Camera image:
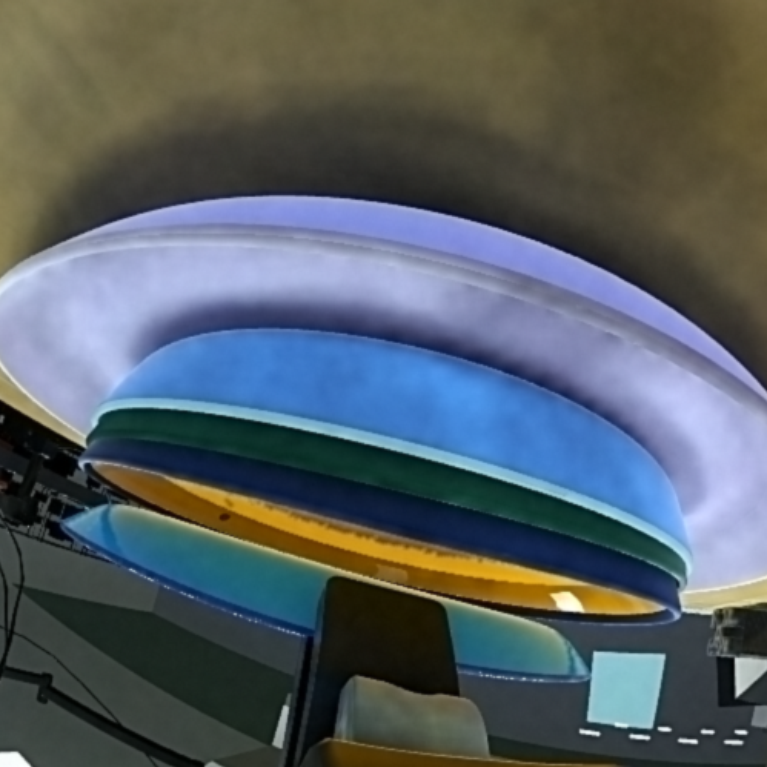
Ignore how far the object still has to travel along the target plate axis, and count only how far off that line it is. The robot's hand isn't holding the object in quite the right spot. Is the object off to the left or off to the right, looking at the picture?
It's off to the left.

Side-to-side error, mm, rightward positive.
-11.2 mm

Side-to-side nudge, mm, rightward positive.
11.2 mm
